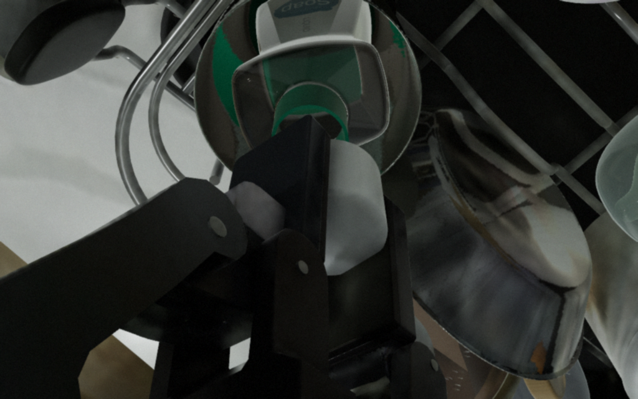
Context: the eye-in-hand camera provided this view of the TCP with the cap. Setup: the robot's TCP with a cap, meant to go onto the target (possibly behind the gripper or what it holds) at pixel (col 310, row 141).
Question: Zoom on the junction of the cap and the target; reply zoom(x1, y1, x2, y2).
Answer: zoom(210, 70, 450, 310)
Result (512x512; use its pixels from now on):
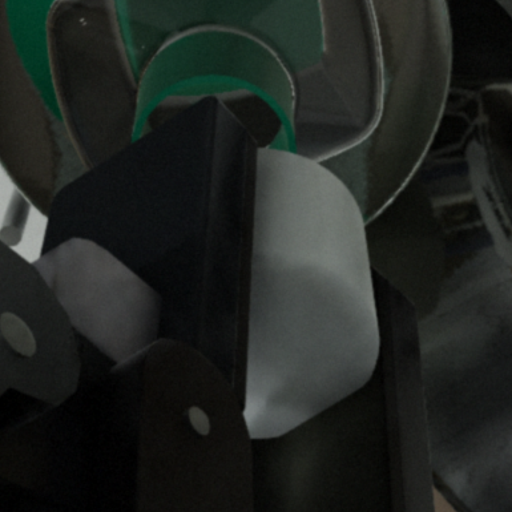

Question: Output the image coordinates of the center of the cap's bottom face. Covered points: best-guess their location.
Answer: (252, 241)

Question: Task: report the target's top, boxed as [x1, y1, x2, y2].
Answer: [131, 76, 297, 227]

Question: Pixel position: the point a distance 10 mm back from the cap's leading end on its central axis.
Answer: (255, 301)

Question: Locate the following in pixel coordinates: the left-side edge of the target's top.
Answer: (130, 153)

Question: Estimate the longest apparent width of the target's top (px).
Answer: 165

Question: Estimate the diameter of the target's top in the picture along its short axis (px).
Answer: 150

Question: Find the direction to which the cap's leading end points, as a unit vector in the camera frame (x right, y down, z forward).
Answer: [-0.02, -0.61, 0.79]

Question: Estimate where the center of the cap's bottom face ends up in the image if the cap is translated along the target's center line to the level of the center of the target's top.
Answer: (249, 135)

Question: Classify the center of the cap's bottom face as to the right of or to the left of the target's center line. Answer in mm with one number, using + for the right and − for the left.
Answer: 4.4

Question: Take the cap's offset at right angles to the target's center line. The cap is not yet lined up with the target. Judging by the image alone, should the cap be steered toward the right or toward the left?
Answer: Toward the left

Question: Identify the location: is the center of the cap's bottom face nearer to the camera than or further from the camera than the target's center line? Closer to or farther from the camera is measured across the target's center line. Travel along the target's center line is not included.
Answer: nearer

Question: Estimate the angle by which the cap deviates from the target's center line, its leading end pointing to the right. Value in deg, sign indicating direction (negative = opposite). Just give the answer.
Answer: -1

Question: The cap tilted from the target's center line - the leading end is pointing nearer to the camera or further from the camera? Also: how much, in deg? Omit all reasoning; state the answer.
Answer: 8° nearer

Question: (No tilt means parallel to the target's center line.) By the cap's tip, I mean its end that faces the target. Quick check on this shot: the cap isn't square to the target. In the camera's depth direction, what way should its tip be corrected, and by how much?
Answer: Away from the camera, 8°
